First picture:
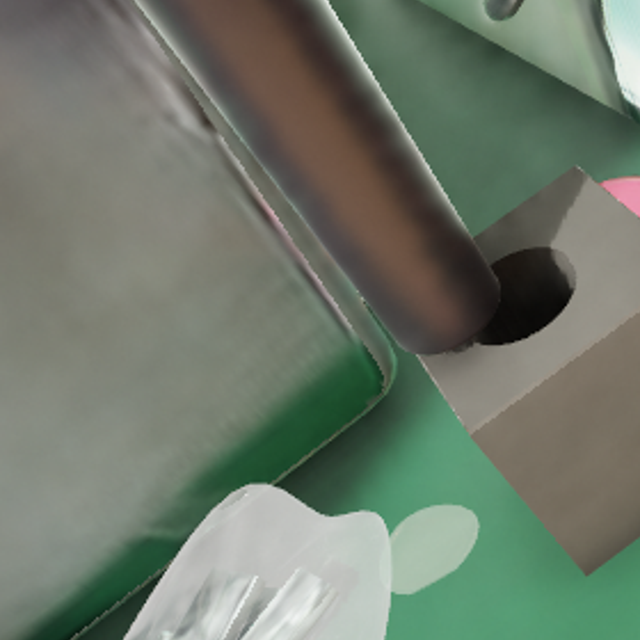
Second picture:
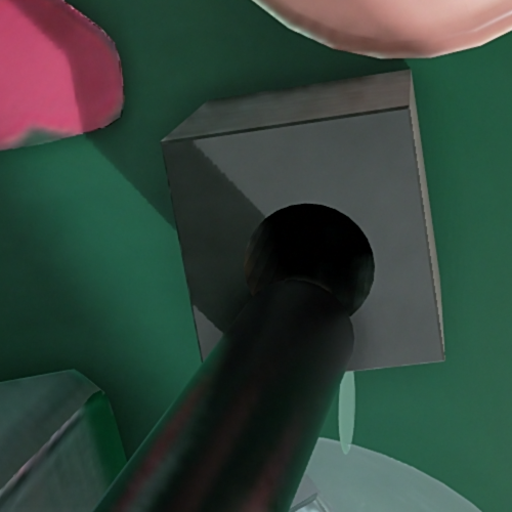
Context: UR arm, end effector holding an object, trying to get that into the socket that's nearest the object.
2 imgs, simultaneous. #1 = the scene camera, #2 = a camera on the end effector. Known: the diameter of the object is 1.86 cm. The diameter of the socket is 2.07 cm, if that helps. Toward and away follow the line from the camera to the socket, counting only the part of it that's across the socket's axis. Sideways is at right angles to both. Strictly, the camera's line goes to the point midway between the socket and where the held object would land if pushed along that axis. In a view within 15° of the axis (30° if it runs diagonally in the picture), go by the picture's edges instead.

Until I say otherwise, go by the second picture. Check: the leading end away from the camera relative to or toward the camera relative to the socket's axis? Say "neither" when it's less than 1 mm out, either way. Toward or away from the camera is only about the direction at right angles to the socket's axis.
Away
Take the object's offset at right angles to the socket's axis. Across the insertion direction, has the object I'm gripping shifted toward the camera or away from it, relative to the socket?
It has shifted away from the camera.
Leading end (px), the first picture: (450, 315)
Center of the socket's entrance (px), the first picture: (516, 294)
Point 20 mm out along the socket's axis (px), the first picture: (455, 198)
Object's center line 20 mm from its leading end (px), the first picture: (381, 215)
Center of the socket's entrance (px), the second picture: (308, 267)
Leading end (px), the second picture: (296, 334)
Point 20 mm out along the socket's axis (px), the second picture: (296, 306)
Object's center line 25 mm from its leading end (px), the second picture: (264, 391)
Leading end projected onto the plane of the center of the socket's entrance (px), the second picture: (298, 330)
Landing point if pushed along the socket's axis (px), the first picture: (455, 322)
